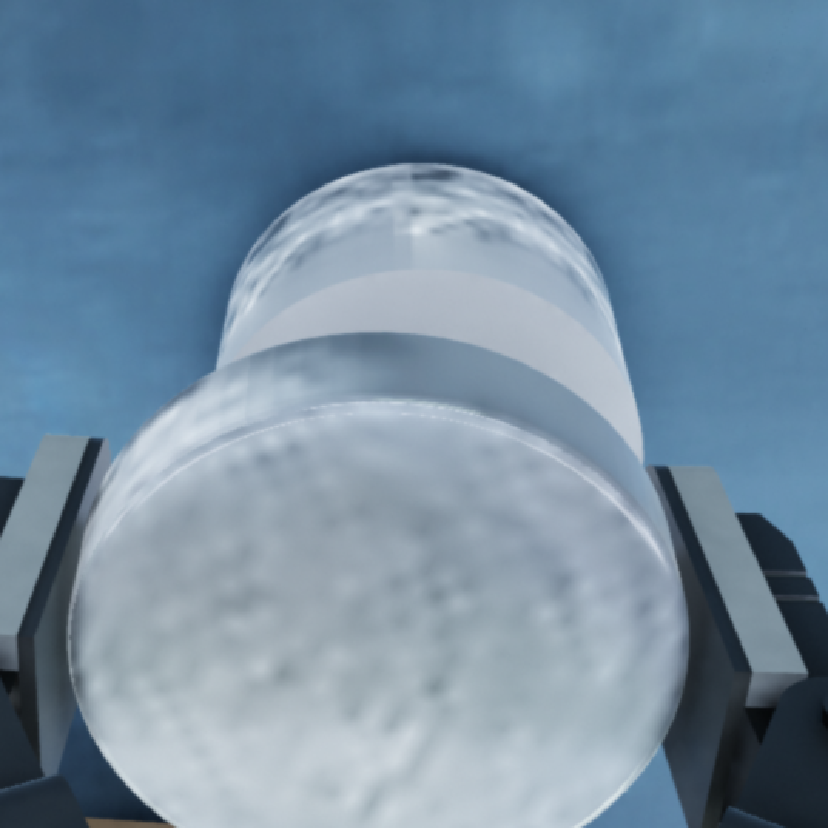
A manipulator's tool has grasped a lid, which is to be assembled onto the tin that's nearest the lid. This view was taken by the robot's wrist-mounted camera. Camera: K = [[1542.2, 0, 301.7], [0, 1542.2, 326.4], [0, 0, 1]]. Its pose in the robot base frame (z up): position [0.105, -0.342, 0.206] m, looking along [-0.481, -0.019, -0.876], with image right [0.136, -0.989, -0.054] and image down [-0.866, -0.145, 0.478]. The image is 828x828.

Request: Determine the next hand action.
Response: Move the lid 5.4 mm right and 13.0 mm farther from the camera. Then guide it straight on.

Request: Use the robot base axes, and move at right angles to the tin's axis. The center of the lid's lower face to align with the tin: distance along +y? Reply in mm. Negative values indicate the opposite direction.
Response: -7.5

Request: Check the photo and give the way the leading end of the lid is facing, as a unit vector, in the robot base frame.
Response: [-0.02, 0.02, -1.00]

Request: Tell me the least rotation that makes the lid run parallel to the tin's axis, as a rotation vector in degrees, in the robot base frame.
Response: [-1, -1, 0]

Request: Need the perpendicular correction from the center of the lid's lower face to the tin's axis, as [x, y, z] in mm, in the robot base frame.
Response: [-11.9, -7.5, 0.0]

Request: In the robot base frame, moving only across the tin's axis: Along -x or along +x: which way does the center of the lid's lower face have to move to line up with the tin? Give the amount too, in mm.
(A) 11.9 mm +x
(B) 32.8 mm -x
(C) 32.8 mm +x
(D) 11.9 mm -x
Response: D

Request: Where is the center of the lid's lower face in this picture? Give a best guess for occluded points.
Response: [374, 591]

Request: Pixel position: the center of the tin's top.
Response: [420, 466]

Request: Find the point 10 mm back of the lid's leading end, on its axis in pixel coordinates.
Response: [375, 653]

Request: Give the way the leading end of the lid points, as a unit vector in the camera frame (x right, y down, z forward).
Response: [0.03, -0.46, 0.89]

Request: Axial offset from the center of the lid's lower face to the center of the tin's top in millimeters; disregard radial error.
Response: 43.0 mm

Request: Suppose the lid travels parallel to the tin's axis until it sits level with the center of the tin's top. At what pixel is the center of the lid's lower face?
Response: [378, 381]

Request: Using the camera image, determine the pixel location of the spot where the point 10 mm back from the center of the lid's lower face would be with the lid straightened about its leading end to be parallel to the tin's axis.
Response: [373, 655]
